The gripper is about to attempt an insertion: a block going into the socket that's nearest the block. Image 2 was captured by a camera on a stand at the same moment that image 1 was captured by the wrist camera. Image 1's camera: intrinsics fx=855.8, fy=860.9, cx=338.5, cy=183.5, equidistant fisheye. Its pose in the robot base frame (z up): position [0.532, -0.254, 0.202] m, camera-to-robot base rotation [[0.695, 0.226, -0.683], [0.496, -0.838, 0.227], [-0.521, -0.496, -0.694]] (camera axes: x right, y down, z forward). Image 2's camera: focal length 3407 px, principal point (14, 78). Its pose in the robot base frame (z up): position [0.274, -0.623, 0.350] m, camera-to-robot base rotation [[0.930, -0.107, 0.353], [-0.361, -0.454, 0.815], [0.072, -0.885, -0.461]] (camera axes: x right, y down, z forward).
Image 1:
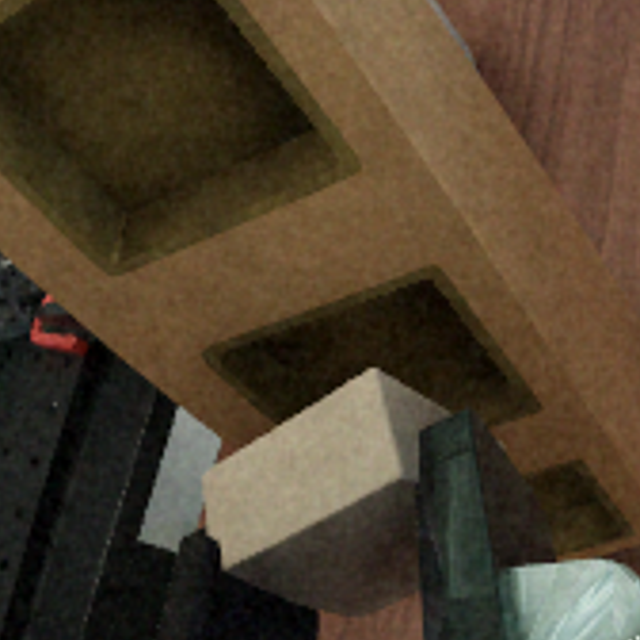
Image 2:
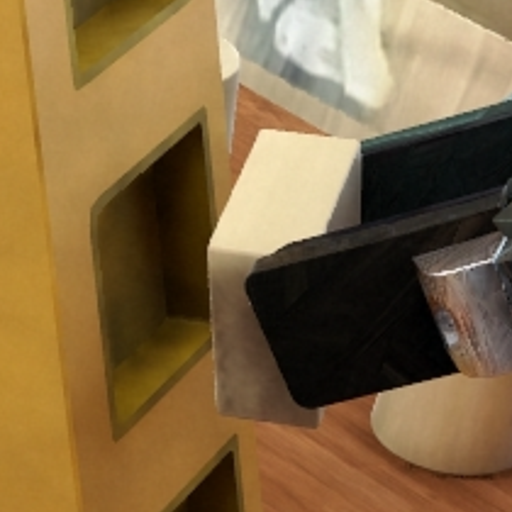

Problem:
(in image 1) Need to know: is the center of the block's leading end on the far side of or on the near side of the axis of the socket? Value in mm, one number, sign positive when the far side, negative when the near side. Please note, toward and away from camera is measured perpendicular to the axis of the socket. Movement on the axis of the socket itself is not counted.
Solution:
-1.4
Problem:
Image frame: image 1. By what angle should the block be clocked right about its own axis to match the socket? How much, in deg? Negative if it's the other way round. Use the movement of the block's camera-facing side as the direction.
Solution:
9.3
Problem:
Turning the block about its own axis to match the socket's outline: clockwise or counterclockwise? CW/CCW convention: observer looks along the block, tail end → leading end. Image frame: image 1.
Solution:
Clockwise
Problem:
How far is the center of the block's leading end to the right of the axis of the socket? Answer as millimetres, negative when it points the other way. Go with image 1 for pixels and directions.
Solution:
-2.6
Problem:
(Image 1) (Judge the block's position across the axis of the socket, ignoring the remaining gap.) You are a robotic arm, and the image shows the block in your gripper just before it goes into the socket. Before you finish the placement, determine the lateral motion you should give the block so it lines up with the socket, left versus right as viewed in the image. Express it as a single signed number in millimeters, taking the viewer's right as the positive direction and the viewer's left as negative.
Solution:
+2.6 mm
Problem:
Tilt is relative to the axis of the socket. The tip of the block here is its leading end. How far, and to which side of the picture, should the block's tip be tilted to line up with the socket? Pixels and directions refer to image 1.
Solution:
11.5° to the right
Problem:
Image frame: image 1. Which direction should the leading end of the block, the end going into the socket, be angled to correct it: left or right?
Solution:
right
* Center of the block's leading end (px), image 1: (354, 461)
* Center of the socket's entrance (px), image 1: (375, 385)
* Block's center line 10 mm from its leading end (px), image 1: (368, 528)
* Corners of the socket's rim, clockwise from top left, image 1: (209, 355), (429, 277), (530, 408), (335, 464)
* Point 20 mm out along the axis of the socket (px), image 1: (373, 512)
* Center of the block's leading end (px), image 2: (237, 271)
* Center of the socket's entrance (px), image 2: (160, 272)
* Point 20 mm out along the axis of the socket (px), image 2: (288, 288)
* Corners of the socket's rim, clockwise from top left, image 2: (94, 213), (201, 120), (221, 326), (118, 428)
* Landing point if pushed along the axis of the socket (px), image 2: (153, 260)
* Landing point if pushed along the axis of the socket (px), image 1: (357, 379)
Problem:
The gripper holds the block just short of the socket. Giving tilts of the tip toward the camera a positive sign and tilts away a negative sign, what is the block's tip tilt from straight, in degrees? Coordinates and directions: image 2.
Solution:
+11.5°
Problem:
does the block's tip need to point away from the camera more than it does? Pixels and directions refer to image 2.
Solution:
yes
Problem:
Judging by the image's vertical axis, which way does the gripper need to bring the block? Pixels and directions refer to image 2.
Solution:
Down
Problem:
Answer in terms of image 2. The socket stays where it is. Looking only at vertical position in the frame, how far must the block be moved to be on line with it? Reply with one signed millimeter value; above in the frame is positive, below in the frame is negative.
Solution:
-1.5 mm
